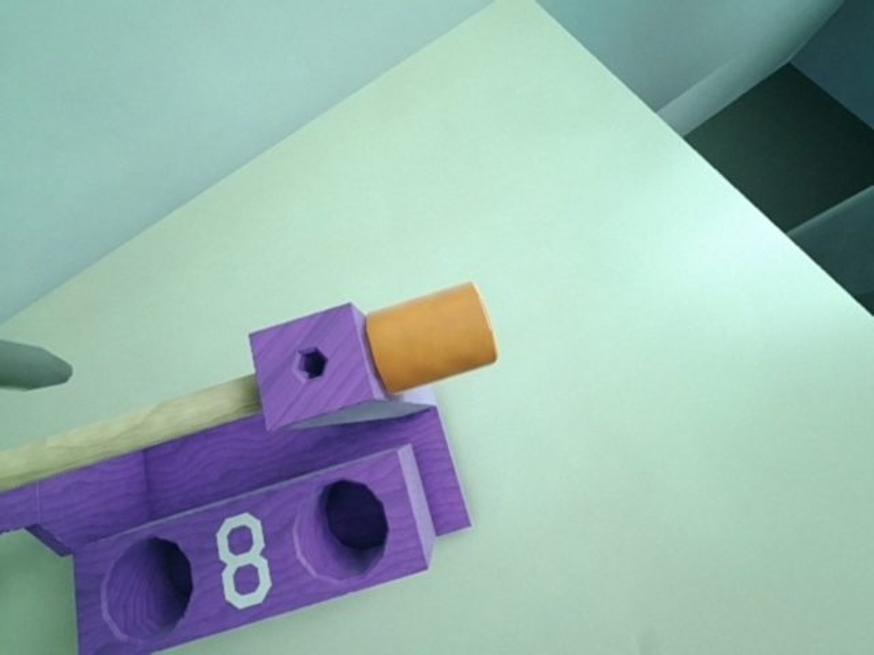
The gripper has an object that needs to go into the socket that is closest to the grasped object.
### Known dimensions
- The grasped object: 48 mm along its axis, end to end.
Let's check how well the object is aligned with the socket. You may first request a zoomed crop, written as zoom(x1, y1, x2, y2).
zoom(0, 160, 470, 630)
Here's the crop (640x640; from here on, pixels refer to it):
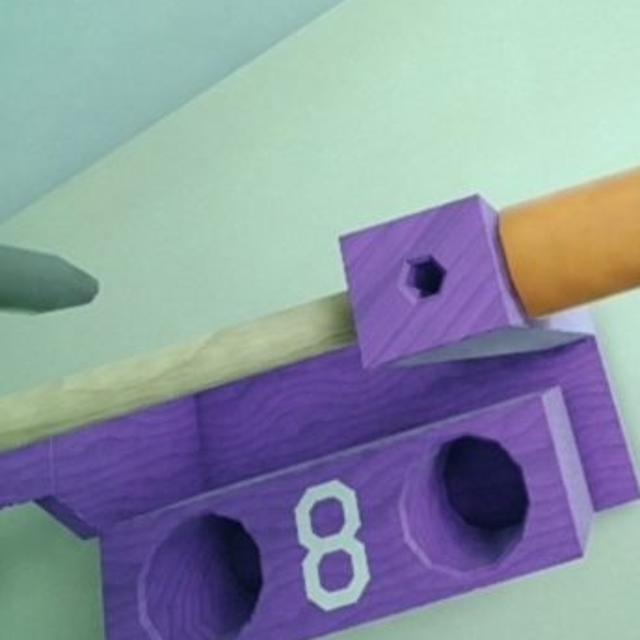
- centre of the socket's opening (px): (421, 278)
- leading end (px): (89, 291)
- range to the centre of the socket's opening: 8.5 cm
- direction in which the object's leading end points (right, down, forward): [0.11, 0.28, 0.95]
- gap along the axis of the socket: 41.8 mm
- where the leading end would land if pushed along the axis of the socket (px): (370, 315)
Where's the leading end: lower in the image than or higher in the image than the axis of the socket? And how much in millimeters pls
lower, 7.0 mm
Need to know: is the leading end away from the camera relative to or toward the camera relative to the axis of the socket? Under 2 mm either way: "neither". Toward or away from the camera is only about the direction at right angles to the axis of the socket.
away
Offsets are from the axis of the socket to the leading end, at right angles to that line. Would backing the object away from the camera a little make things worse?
Yes
